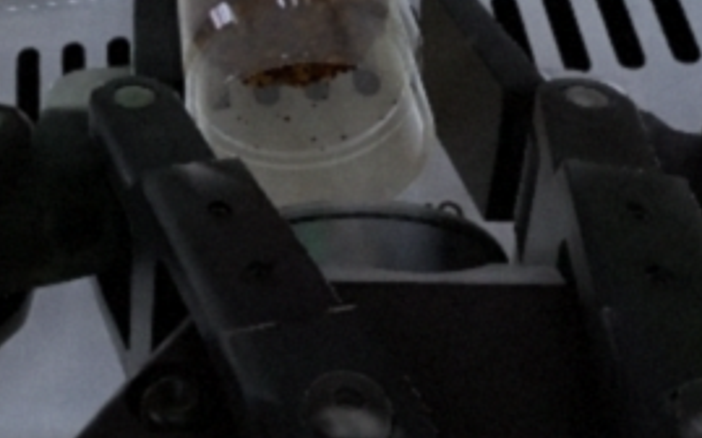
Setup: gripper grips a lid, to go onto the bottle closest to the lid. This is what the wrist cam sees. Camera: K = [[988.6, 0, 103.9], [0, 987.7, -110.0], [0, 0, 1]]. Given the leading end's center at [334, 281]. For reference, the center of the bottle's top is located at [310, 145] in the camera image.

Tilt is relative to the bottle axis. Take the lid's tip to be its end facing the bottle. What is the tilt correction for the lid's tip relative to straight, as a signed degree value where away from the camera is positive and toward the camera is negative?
+11°
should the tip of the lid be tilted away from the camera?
yes
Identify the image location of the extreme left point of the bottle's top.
[188, 161]
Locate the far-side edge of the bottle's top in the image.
[324, 226]
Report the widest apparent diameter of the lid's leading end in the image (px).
341 px
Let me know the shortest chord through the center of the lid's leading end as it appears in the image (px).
151 px
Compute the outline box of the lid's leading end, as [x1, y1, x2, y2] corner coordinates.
[167, 195, 507, 348]
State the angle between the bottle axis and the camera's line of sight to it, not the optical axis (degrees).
47 deg
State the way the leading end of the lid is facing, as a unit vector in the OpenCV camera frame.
[0.02, -0.69, 0.73]
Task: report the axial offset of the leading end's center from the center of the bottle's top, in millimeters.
25 mm
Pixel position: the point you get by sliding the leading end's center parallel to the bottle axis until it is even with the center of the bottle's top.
[310, 146]
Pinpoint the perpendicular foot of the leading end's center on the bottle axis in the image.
[333, 280]
